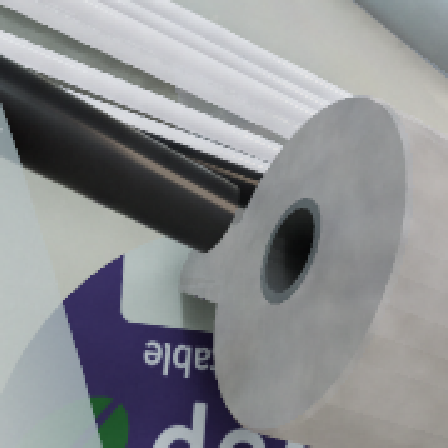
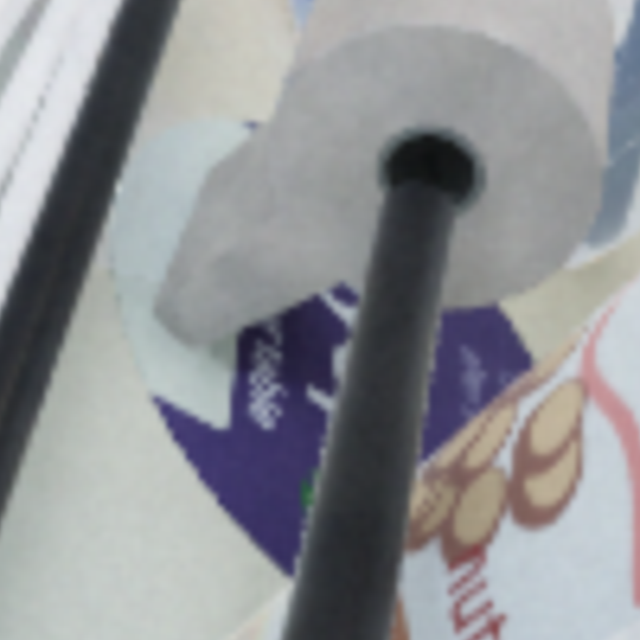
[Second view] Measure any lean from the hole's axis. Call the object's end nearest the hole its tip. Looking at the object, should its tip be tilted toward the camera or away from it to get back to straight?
toward

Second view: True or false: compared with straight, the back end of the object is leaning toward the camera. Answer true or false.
true
